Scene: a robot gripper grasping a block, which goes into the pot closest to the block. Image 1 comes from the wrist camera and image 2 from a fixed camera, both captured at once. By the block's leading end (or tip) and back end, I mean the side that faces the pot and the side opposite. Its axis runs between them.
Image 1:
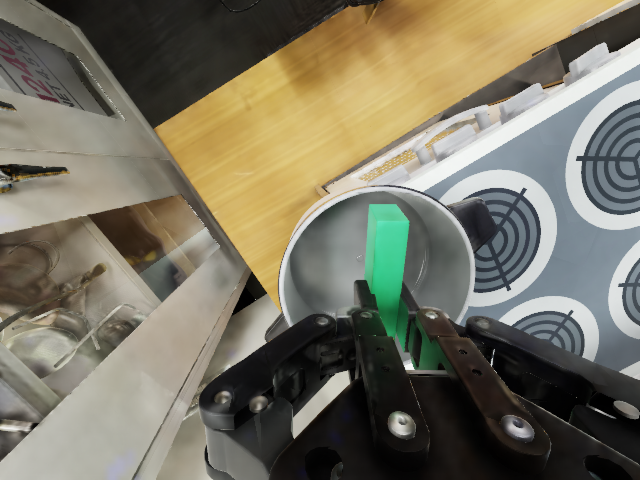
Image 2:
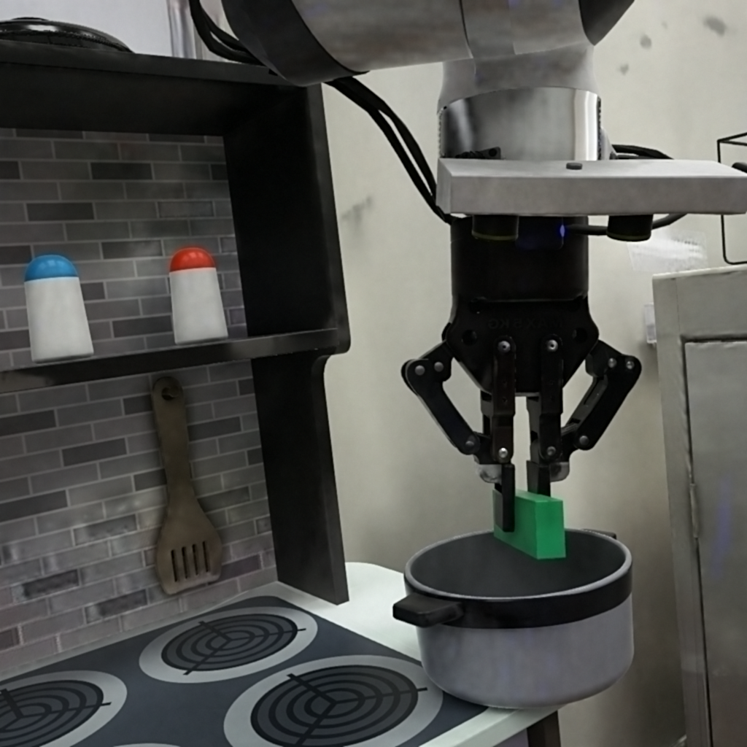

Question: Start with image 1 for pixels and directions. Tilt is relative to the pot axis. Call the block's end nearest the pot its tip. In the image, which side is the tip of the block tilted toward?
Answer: Right
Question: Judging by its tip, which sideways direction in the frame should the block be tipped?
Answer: Left
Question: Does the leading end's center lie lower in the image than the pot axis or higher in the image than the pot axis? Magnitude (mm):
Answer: higher, 9 mm
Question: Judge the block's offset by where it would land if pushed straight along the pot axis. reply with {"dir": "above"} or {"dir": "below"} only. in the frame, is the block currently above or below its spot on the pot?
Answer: {"dir": "above"}
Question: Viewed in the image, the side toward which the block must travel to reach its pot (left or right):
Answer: Right
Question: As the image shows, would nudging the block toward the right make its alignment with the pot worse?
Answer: No
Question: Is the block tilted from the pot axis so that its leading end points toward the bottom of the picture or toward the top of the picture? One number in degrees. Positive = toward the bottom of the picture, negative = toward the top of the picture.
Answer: -8
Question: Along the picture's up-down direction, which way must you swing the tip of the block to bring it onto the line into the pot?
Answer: Downward
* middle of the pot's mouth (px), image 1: [379, 286]
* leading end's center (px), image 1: [376, 278]
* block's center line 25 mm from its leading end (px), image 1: [384, 302]
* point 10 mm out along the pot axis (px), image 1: [384, 293]
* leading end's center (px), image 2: [526, 546]
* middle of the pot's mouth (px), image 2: [515, 557]
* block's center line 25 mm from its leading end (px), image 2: [523, 500]
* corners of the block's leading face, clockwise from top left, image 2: [493, 536], [517, 535], [566, 558], [537, 559]
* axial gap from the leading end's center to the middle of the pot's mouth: 9 mm
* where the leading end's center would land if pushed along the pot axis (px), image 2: [527, 561]
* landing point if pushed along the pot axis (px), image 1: [372, 273]
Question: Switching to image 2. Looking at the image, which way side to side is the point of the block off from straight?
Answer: Left
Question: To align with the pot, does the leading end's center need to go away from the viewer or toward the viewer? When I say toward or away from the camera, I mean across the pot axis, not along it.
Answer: away
